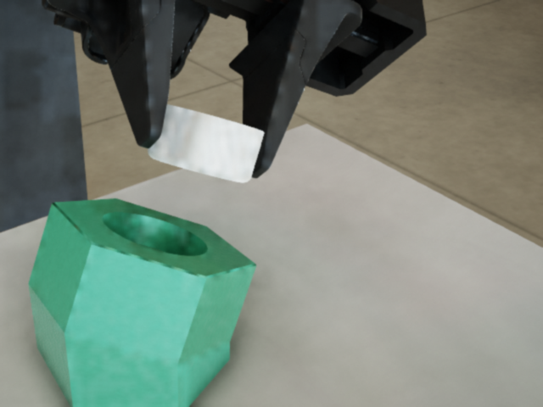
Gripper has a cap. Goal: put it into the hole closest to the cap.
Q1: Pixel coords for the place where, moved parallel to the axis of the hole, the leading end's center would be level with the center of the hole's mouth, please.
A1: (175,242)

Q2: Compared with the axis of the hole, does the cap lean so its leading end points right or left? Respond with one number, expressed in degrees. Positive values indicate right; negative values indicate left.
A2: 3.0

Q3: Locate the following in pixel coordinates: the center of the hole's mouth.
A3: (156,233)

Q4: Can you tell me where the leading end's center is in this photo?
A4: (198,170)

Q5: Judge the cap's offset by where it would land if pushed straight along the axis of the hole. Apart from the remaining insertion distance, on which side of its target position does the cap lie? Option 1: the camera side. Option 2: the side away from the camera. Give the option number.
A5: 1

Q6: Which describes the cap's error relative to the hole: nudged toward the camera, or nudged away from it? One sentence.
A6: It's nudged toward the camera.

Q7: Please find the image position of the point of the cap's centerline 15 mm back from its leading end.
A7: (209,129)

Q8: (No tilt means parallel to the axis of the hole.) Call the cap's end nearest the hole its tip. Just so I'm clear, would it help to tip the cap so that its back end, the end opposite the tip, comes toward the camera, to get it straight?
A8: Yes

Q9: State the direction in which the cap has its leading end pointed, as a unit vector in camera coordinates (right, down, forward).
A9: [-0.26, 0.96, 0.05]

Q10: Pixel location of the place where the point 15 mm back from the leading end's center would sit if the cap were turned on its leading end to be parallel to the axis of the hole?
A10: (211,130)
